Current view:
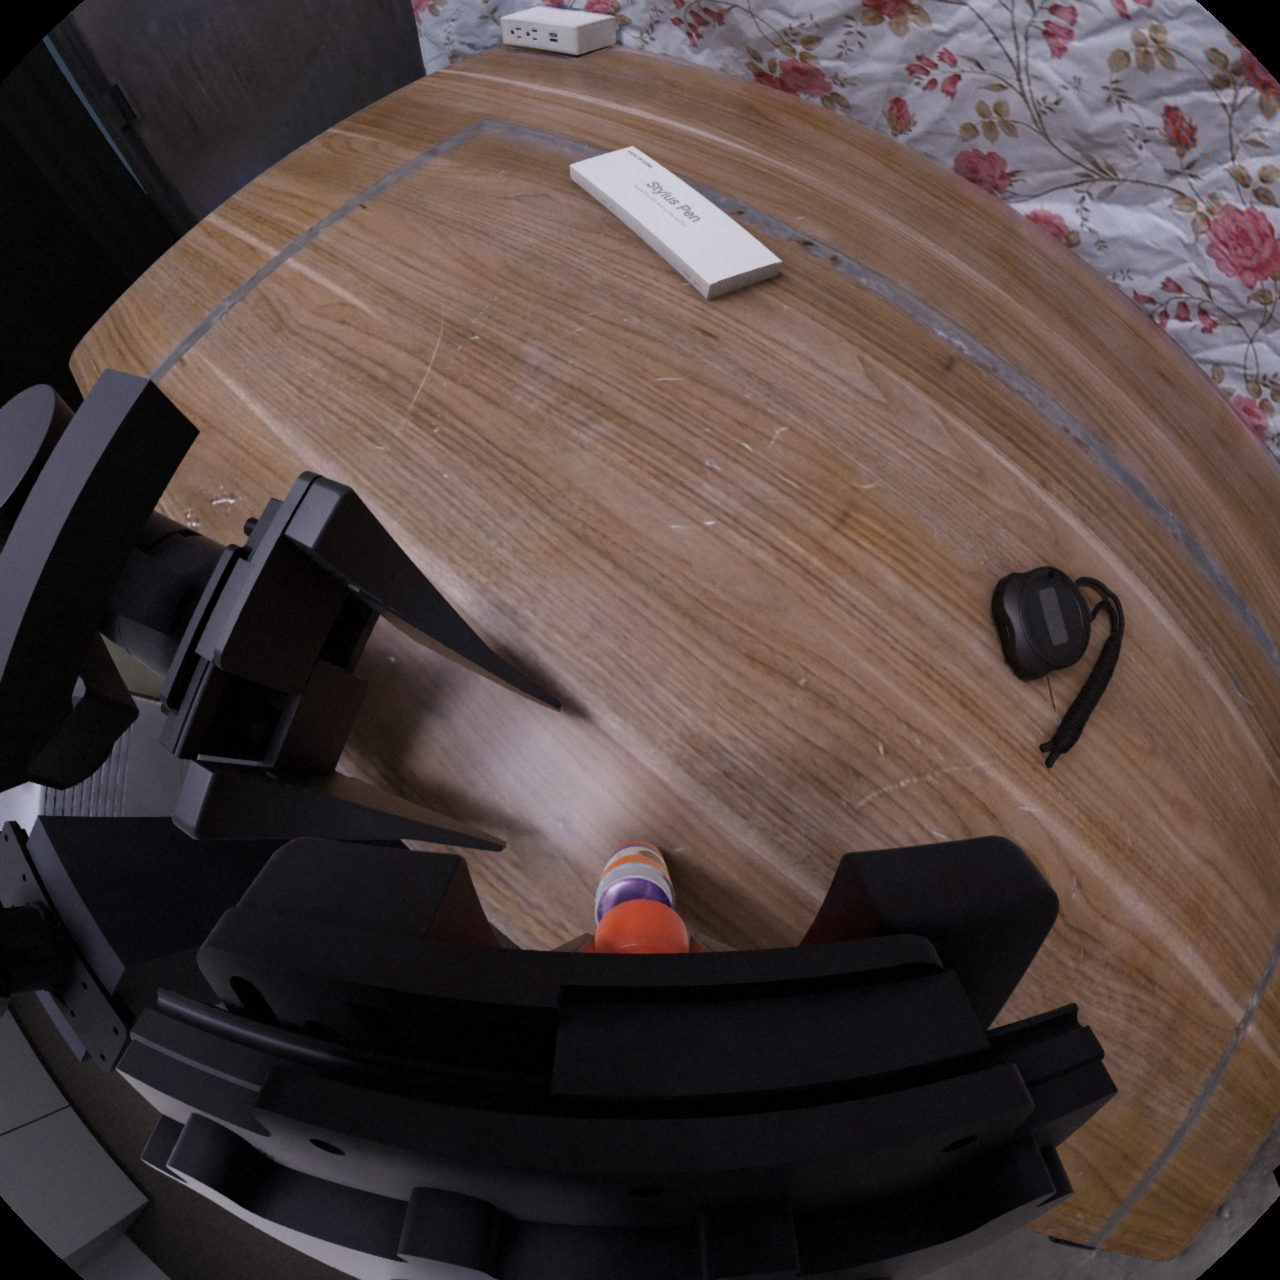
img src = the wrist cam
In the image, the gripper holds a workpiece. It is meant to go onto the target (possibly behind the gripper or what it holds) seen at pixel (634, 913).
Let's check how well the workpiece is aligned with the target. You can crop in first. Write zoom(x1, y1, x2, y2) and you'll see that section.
zoom(500, 820, 730, 1050)
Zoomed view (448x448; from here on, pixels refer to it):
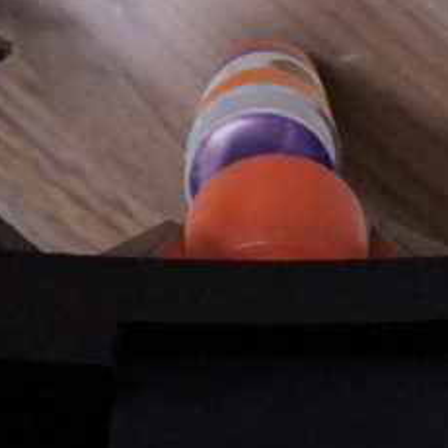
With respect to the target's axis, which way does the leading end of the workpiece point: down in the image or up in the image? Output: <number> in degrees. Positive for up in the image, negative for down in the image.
13
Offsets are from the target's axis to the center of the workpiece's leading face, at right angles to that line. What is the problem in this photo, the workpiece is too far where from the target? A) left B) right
B
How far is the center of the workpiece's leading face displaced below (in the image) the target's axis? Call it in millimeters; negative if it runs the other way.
6.8
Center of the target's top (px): [262, 182]
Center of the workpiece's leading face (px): [275, 230]
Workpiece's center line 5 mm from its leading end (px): [275, 246]
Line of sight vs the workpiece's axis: 29 degrees
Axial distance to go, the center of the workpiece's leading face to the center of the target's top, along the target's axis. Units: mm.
Hard to tell from nearly end-on: about 0 to 10 mm. A look from the side would help.
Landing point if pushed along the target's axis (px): [275, 223]
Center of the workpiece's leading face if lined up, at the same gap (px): [262, 189]
